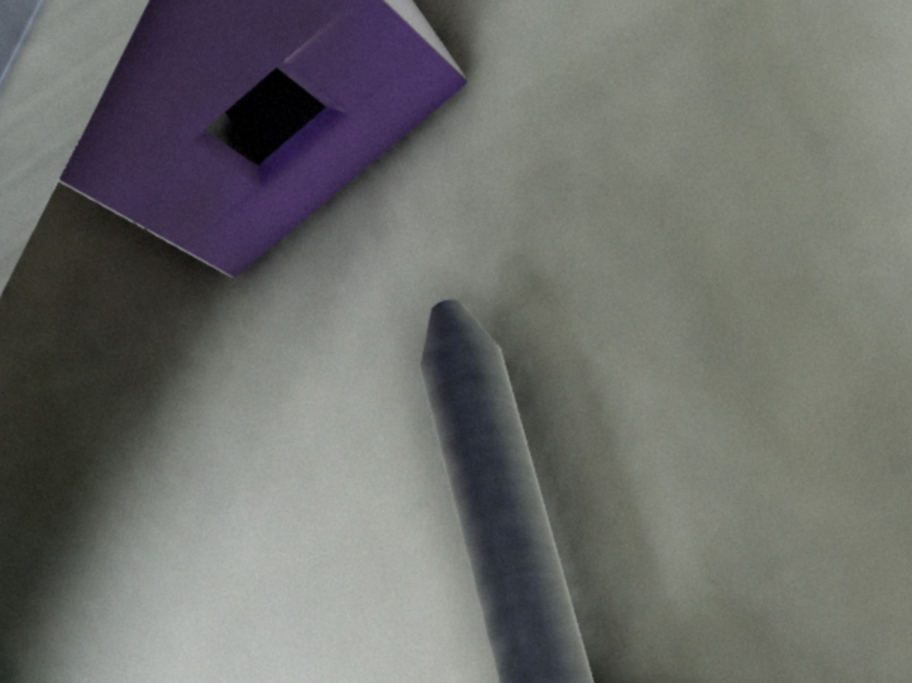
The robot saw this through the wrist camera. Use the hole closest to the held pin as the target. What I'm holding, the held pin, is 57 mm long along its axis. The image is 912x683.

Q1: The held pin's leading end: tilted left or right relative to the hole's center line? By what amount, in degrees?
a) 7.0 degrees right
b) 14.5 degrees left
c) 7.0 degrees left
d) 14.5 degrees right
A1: d
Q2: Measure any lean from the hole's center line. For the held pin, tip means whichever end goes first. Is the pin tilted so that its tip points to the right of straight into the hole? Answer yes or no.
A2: yes
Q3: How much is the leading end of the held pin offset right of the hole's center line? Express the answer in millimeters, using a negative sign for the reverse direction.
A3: 3
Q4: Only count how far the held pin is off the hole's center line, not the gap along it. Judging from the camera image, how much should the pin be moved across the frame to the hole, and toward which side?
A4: 3 mm toward the left
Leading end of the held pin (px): (445, 305)
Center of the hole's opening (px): (270, 124)
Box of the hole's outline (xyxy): [206, 72, 331, 172]
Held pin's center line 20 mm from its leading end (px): (525, 603)
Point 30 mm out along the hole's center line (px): (486, 485)
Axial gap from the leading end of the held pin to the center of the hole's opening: 18 mm
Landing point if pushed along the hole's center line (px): (320, 102)
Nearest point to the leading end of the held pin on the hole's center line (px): (393, 329)
